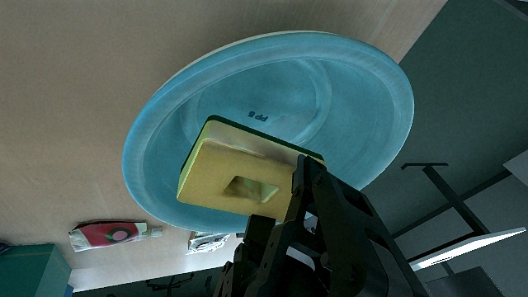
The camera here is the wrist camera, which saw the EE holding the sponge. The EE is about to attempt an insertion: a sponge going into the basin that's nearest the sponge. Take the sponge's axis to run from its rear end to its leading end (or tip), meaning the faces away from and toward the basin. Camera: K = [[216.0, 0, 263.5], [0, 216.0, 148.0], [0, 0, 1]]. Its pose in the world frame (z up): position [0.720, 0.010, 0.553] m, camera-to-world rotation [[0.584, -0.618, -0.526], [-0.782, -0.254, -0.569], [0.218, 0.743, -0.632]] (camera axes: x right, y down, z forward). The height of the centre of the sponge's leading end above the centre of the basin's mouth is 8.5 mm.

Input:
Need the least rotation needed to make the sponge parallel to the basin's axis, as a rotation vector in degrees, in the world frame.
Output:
[8, 0, 0]
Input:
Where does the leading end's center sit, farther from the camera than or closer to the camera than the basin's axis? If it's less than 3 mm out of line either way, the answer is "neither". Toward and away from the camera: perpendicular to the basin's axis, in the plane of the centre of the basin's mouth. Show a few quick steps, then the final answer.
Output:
Leading end at (253, 163), basin at (276, 168)
Gap along the axis ≈ 8.5 mm
Pushed straight in, it lands at (251, 155)
Its miss has a component of 19.5 px closer to the camera
Scale that way ≈ 0.66 px/mm
Offset = 19.5 / 0.66 = 29.5 mm
=> Closer
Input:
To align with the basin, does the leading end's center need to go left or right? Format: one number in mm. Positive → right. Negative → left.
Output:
18.0
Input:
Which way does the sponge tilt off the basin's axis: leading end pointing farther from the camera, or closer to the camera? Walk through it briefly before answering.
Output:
If it were straight, the sponge would be seen about 54° from end-on
It's seen about 48° from end-on
Its rear end leans 54 - 48 = 6° closer to the camera, so its leading end points farther from the camera
=> Farther
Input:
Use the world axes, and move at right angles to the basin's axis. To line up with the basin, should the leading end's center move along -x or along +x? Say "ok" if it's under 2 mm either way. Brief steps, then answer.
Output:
Move right ≈ 18.0 mm, along [0.72, -0.69, 0.00]
Move farther from the camera ≈ 29.7 mm, along [-0.69, -0.72, 0.00]
x: 18.0 × 0.72 + 29.7 × -0.69 = -7.5 mm
=> -x
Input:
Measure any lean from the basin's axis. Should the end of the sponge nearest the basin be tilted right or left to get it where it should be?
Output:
left
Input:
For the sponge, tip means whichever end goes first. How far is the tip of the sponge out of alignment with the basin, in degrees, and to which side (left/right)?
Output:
6 degrees, right
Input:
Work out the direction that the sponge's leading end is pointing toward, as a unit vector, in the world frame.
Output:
[-0.01, -0.15, -0.99]
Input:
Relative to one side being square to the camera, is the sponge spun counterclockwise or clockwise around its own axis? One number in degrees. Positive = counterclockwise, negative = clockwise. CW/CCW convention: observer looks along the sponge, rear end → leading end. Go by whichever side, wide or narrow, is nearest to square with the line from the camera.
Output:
-32
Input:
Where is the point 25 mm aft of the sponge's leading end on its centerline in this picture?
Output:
(255, 188)
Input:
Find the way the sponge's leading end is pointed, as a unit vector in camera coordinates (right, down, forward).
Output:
[-0.10, -0.69, 0.71]
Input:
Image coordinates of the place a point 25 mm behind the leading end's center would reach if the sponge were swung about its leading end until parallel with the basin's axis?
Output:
(259, 190)
